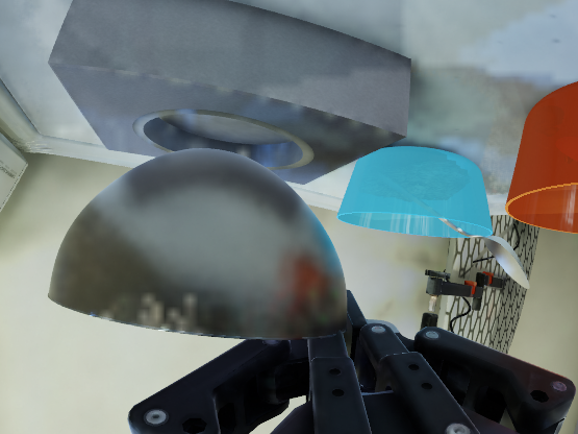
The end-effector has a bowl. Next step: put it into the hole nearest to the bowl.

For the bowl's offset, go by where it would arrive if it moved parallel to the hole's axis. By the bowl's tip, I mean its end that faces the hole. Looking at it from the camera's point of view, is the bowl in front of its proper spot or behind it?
front

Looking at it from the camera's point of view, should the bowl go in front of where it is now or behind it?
behind

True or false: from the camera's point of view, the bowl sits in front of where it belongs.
True

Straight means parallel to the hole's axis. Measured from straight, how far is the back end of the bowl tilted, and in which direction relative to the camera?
3°, toward the camera

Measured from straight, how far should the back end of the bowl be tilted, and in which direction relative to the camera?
3°, away from the camera
